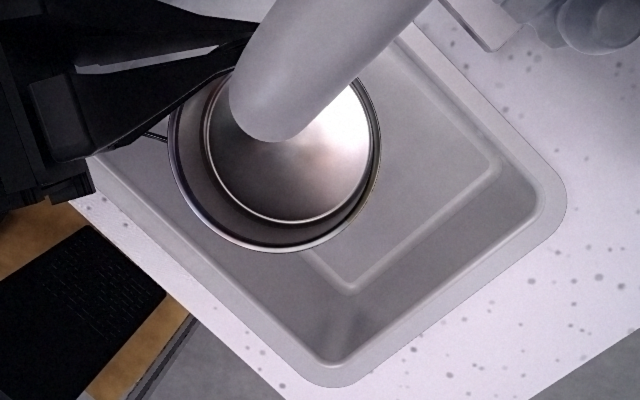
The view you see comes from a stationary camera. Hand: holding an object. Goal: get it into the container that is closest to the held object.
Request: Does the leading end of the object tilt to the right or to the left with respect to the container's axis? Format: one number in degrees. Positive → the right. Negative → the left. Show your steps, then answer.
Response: Leading end at (286, 140)
20 mm back along its center line: (275, 145)
If it were straight, that would be at (277, 150)
The difference has a component of 1.4 px to the left
At about 2.16 px/mm, that's 1.4 / 2.16 = 0.6 mm
Its tail end leans asin(0.6 / 20) = 2° that way, so its leading end points to the right
=> 2

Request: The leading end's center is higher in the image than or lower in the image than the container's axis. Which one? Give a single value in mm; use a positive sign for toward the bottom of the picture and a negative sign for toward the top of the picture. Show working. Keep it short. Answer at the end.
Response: Leading end at (286, 140), container at (276, 144)
Gap along the axis ≈ 17.7 mm
Pushed straight in, it lands at (294, 133)
Its miss has a component of 11.4 px toward the top of the picture
Scale that way ≈ 1.9 px/mm
Offset = 11.4 / 1.9 = 6.0 mm
=> -6.0

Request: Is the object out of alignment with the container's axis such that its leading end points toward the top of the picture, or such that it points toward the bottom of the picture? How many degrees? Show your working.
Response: Leading end at (286, 140)
20 mm back along its center line: (275, 145)
If it were straight, that would be at (277, 150)
The difference has a component of 5.0 px toward the top of the picture
At about 2.16 px/mm, that's 5.0 / 2.16 = 2.3 mm
Its tail end leans asin(2.3 / 20) = 7° that way, so its leading end points toward the bottom of the picture
=> 7 degrees down

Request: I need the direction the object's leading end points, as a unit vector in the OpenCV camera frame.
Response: [0.19, -0.20, 0.96]

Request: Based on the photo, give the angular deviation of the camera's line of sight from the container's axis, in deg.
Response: 19

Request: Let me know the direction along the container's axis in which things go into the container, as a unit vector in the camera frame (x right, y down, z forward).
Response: [0.16, -0.31, 0.94]
